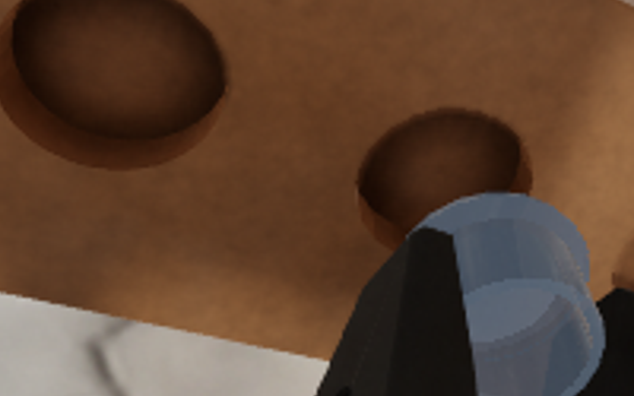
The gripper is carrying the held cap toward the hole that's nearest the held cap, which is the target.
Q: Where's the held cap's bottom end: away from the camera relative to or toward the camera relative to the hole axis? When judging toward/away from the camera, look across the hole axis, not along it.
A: toward

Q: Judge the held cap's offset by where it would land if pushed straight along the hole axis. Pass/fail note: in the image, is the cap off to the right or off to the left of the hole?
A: Off to the right

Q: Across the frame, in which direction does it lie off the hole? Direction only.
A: right
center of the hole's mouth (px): (446, 188)
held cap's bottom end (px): (488, 275)
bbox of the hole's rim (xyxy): [355, 108, 532, 260]
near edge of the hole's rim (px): (423, 111)
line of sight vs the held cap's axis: 39 degrees

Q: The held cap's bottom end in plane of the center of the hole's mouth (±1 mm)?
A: no
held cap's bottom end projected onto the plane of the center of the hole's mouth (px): (454, 165)
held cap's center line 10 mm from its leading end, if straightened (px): (507, 335)
